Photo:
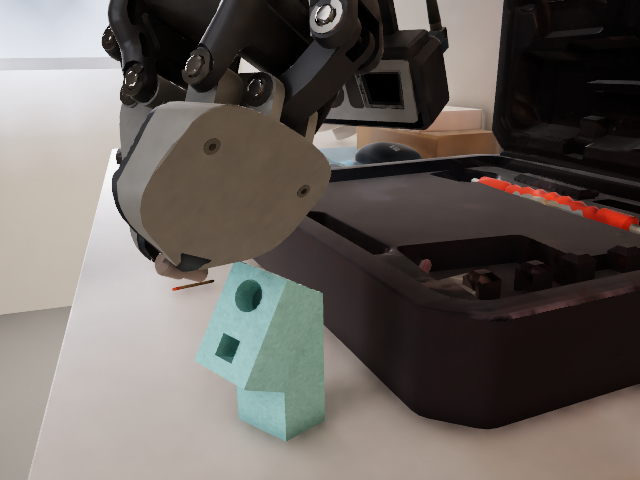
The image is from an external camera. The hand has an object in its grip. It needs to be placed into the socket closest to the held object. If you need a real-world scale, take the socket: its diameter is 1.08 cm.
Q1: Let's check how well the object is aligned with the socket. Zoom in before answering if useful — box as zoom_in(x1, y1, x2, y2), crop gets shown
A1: zoom_in(120, 200, 280, 360)
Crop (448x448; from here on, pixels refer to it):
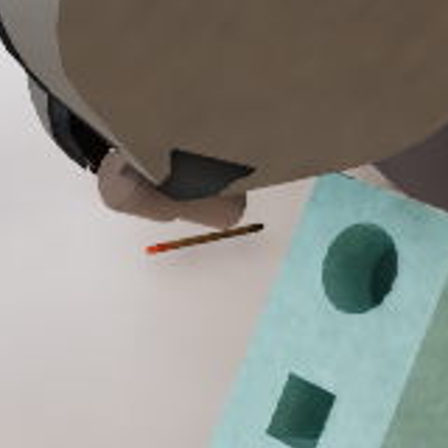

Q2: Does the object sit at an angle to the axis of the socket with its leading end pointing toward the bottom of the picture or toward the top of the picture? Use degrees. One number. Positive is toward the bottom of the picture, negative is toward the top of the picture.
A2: -2

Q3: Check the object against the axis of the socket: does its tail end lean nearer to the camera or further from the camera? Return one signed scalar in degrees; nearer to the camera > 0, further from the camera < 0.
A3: -1

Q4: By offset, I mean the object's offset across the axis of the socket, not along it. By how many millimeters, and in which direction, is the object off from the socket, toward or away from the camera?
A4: 2.3 mm away from the camera

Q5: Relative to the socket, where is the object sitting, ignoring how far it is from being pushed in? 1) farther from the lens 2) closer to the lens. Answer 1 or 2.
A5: 1

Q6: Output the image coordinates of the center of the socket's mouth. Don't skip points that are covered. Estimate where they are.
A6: (359,268)

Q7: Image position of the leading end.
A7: (230,204)

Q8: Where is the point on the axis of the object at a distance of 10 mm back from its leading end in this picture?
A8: (163,186)

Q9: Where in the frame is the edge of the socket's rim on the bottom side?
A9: (345,313)

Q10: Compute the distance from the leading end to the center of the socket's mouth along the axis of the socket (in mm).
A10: 21.3

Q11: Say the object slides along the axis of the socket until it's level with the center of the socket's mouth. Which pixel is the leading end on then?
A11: (351,242)

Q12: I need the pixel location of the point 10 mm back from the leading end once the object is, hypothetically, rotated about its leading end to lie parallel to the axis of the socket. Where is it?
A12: (165,184)

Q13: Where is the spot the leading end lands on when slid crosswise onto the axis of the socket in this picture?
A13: (238,233)
